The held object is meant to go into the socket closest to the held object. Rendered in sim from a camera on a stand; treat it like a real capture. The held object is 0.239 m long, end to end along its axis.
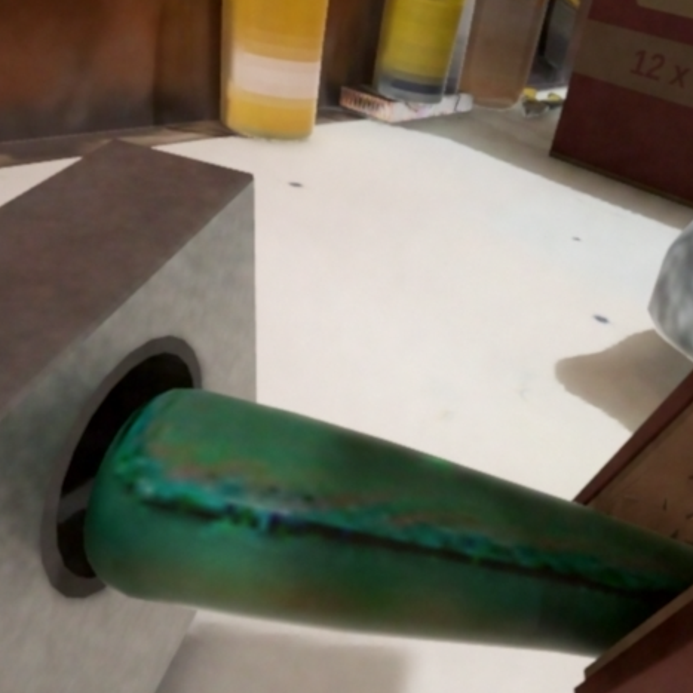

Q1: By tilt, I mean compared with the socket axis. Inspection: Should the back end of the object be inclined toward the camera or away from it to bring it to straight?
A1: The back end should be inclined 2.2° toward the camera.
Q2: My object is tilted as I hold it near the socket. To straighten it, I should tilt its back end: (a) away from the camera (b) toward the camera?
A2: b
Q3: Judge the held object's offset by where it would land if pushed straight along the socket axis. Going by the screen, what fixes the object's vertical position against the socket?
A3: Bring it higher
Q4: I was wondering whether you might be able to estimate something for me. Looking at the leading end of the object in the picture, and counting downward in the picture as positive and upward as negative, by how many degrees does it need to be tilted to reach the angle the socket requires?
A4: -2.7°
